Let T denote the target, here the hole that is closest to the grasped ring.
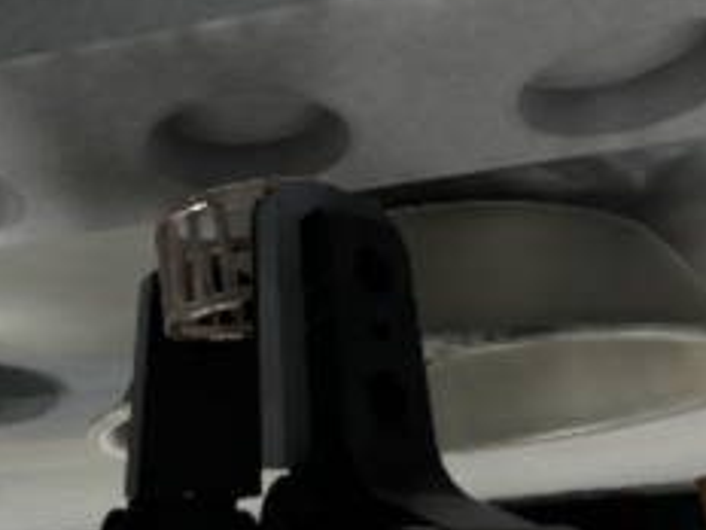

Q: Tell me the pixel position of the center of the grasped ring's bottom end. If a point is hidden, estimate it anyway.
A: (249, 212)
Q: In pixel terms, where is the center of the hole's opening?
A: (248, 147)
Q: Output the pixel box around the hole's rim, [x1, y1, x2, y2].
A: [143, 94, 351, 191]
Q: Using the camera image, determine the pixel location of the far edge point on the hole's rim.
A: (250, 190)
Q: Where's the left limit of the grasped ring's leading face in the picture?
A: (154, 229)
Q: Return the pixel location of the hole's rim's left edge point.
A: (143, 154)
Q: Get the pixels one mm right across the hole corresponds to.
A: 5.5
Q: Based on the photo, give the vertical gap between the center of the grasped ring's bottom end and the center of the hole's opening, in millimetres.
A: 11.6
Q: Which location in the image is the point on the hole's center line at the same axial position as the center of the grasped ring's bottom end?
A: (251, 207)
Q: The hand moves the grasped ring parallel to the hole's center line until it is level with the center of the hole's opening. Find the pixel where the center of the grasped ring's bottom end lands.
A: (246, 153)
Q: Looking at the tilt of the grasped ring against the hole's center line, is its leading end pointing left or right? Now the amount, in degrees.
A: 6.2° left
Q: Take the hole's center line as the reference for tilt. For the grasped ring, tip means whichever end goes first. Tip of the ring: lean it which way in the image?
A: Right
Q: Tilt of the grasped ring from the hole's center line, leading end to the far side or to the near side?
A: Near side
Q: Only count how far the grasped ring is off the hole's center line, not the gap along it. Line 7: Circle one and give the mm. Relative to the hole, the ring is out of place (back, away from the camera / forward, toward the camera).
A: Back, away from the camera, 2.0 mm
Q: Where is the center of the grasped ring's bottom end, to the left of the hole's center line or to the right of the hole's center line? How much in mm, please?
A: 0.5 mm left
